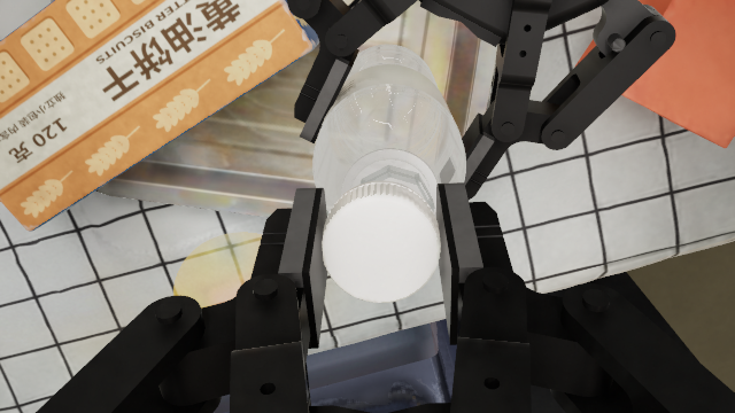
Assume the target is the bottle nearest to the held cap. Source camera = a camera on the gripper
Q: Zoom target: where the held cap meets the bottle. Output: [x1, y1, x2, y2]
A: [270, 80, 480, 290]
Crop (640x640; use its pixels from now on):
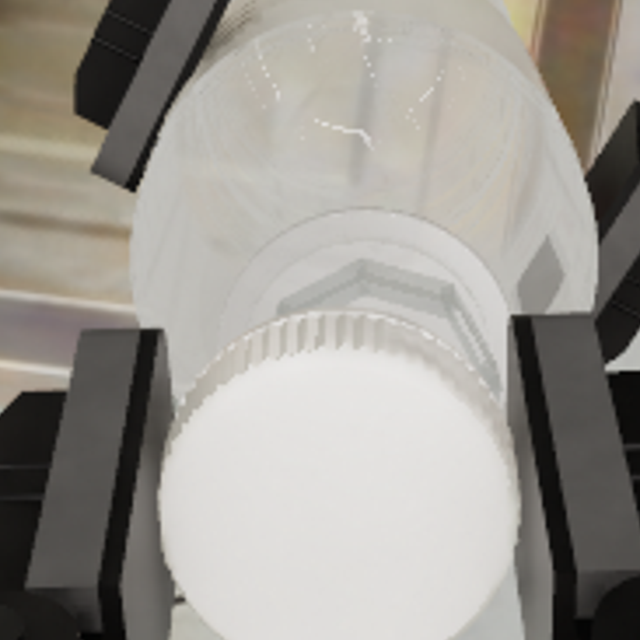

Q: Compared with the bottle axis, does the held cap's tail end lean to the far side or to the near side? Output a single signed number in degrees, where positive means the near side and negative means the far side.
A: -1.0

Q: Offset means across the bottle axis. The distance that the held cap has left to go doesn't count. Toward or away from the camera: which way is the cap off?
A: Toward the camera

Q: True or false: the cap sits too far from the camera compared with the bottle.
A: False

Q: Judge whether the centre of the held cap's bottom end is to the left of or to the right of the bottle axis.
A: left
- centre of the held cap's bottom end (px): (339, 466)
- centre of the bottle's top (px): (376, 400)
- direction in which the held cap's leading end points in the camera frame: [0.03, -0.34, 0.94]
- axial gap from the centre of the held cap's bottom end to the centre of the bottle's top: 24.5 mm
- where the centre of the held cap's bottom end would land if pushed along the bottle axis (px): (340, 374)
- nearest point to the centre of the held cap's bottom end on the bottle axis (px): (380, 494)
